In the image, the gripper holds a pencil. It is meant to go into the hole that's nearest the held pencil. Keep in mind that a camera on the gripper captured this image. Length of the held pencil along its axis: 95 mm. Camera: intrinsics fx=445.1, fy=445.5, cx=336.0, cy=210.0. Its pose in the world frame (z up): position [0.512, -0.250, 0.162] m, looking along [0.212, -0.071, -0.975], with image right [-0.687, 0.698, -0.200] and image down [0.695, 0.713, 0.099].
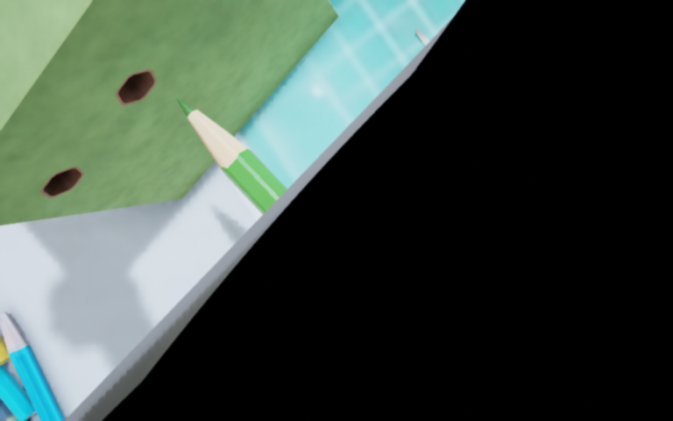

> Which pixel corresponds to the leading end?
(177, 98)
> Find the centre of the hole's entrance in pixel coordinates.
(136, 87)
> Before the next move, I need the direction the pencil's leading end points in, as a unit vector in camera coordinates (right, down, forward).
[-0.69, -0.72, 0.07]
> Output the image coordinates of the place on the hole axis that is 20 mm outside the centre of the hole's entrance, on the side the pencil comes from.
(198, 151)
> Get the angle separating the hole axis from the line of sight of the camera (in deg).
59°
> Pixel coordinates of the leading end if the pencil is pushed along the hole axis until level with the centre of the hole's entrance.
(156, 76)
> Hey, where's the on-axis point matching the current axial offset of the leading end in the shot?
(157, 109)
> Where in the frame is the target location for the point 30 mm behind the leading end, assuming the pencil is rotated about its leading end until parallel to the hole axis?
(269, 193)
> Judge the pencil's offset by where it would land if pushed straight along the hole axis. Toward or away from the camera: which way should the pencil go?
Toward the camera
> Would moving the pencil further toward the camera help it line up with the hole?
Yes
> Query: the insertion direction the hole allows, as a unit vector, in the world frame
[0.00, -1.00, 0.00]
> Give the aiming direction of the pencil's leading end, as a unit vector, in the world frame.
[-0.01, -1.00, -0.01]
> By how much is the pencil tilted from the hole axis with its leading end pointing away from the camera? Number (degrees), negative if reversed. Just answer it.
0
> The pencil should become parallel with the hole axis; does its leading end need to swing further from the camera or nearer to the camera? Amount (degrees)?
0°
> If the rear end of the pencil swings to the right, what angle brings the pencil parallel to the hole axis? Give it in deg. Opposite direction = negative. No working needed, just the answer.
+1
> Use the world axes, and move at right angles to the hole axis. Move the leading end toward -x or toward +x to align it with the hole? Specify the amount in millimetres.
+x, 3.9 mm
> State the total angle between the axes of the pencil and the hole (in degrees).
1°
